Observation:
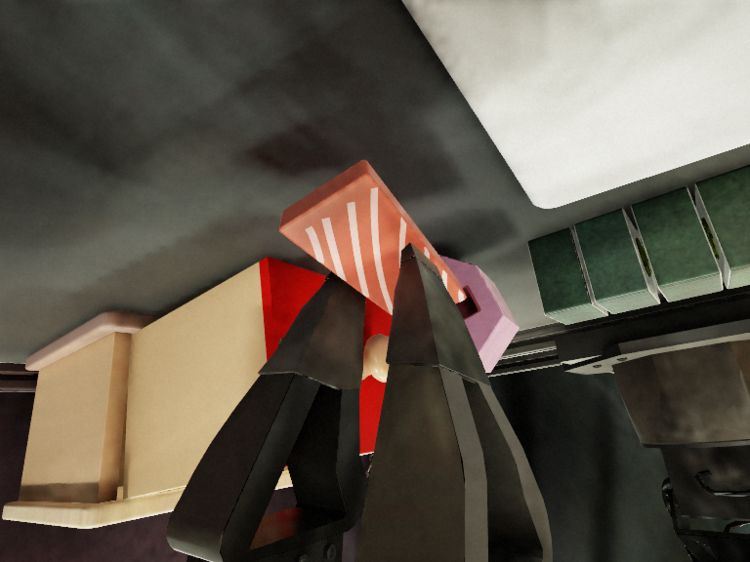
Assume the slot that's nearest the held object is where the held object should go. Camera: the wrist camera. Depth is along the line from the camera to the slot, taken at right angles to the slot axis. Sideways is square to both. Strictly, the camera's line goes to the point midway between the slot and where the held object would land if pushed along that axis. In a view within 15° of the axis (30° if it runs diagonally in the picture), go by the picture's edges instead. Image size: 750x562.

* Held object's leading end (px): [433, 304]
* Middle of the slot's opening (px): [444, 314]
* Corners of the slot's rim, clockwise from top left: [412, 317], [466, 286], [478, 311], [423, 340]
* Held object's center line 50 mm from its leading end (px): [375, 247]
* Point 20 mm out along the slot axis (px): [427, 304]
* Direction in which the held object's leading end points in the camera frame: [0.44, 0.36, 0.82]
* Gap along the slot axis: 28 mm
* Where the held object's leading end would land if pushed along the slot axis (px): [457, 317]
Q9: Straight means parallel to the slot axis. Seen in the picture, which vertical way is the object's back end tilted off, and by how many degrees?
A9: Up, 7°
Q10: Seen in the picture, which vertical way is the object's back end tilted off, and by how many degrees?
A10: Up, 7°
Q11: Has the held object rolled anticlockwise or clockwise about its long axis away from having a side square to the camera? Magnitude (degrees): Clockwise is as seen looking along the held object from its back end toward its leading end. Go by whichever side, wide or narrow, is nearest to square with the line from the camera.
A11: Clockwise, 19°
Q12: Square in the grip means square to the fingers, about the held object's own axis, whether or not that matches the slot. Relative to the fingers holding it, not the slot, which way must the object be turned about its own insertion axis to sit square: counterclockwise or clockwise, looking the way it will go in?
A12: Clockwise
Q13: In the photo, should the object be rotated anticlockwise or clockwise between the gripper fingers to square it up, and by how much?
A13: It should be rotated 26° clockwise between the fingers.
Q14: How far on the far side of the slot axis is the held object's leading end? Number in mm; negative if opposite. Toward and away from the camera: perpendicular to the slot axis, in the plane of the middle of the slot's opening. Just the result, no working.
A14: -6
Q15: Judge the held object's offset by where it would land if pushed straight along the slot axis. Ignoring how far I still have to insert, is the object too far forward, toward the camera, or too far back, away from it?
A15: It's too far forward.
